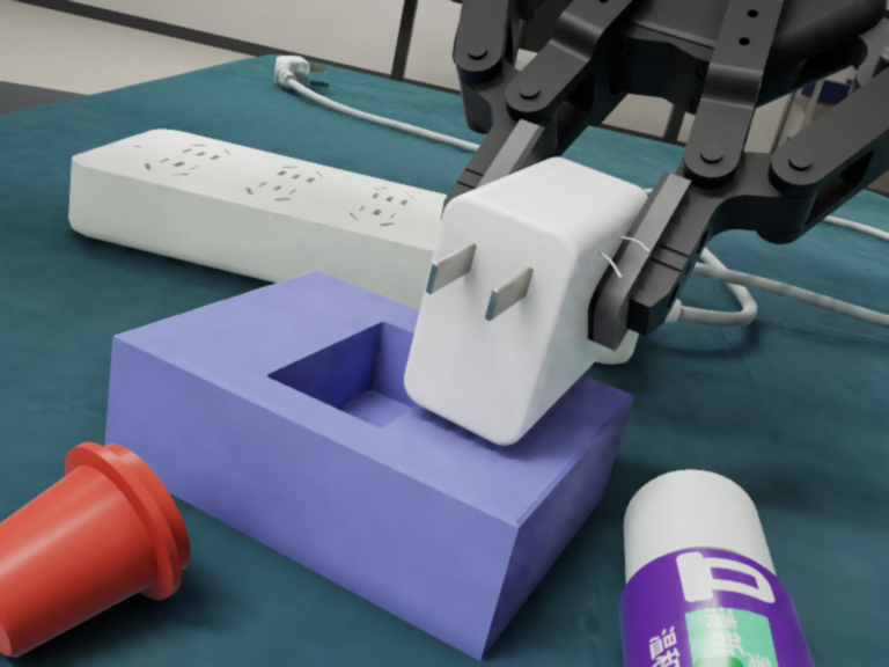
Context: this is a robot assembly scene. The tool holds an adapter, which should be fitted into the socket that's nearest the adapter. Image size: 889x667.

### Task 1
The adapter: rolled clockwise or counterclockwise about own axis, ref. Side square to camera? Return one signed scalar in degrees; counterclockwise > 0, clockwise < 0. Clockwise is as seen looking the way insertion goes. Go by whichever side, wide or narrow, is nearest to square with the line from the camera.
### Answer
-17
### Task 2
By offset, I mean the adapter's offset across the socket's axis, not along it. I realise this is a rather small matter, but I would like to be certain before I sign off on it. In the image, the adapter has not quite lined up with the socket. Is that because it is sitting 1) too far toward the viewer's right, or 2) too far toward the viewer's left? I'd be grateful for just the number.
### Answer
1
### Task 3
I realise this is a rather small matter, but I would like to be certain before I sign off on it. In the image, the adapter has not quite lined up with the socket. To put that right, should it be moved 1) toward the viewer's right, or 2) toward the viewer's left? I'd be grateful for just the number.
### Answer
2
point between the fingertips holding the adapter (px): (543, 275)
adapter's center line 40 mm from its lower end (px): (549, 230)
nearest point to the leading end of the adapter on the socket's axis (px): (385, 350)
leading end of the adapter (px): (503, 383)
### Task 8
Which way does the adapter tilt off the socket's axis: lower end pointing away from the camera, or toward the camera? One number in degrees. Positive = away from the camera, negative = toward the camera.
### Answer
5
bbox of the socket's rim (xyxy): [264, 321, 483, 428]
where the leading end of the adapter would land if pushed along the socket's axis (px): (498, 400)
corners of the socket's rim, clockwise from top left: (264, 375), (383, 321), (483, 361), (381, 428)
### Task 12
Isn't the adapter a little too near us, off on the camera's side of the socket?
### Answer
Yes
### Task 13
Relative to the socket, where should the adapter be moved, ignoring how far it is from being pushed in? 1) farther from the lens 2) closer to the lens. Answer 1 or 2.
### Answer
1
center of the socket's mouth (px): (382, 368)
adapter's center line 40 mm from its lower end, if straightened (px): (544, 224)
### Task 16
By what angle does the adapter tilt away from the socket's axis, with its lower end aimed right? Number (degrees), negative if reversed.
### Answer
-1
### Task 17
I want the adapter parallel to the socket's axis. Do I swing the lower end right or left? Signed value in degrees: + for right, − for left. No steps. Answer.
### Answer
1
